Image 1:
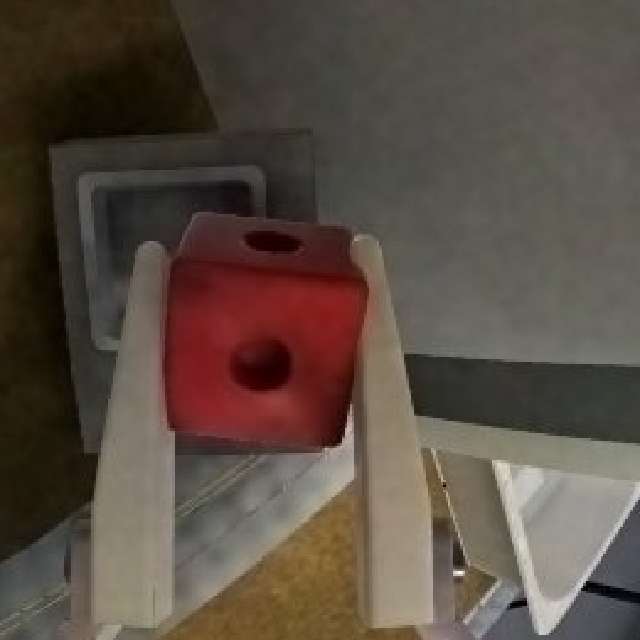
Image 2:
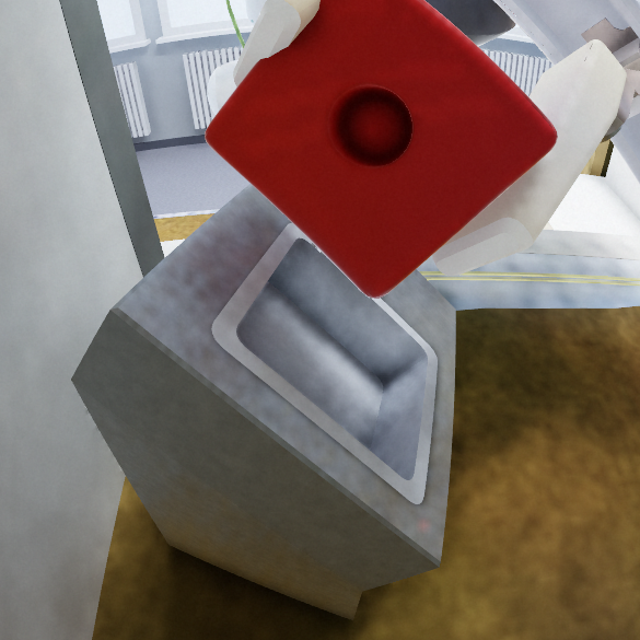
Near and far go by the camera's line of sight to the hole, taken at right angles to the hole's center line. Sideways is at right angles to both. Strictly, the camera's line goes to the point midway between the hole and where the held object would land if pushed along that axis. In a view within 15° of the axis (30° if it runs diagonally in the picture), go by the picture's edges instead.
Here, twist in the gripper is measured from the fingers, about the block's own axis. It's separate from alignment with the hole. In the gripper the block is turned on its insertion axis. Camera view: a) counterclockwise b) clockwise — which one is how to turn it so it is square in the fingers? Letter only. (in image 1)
a
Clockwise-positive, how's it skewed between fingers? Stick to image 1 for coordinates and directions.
+9°
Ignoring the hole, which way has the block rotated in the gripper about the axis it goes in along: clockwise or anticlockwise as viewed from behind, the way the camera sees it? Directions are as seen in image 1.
clockwise
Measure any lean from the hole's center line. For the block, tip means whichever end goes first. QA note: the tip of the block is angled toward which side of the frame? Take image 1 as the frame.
Left
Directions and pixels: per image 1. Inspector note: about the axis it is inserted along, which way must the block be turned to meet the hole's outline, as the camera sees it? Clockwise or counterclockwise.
counterclockwise
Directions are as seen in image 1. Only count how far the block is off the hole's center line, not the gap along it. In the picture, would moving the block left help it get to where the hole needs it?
Yes
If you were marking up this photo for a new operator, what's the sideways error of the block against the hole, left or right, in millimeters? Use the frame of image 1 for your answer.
Right, 21.8 mm
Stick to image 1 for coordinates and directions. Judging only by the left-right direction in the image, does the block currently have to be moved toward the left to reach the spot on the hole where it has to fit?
Yes
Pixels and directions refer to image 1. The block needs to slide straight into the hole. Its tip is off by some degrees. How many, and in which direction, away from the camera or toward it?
5 degrees, toward the camera.
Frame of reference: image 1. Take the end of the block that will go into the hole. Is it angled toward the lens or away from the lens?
Toward the lens
